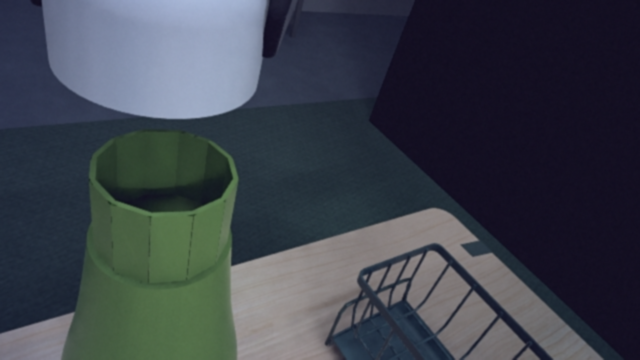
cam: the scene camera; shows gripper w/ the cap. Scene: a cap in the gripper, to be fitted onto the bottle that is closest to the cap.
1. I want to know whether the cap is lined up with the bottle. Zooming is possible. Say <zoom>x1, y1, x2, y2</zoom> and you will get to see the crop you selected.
<zoom>30, 0, 370, 340</zoom>
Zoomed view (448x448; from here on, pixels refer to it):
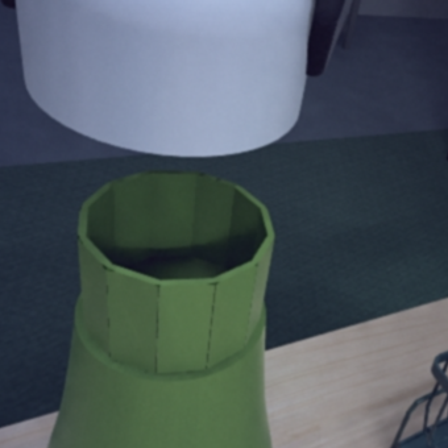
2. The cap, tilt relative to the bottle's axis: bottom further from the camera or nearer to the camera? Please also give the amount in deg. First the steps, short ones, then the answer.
If it were straight, the cap would be seen about 64° from end-on
It's seen about 63° from end-on
Its tail end leans 64 - 63 = 1° nearer to the camera, so its bottom points further from the camera
Final answer: further, 1°
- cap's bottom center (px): (172, 85)
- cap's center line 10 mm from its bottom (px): (175, 28)
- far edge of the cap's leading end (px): (176, 33)
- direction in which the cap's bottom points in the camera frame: [-0.25, 0.76, 0.61]
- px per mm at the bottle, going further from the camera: 3.1
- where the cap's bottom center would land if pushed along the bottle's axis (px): (167, 222)
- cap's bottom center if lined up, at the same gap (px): (188, 86)
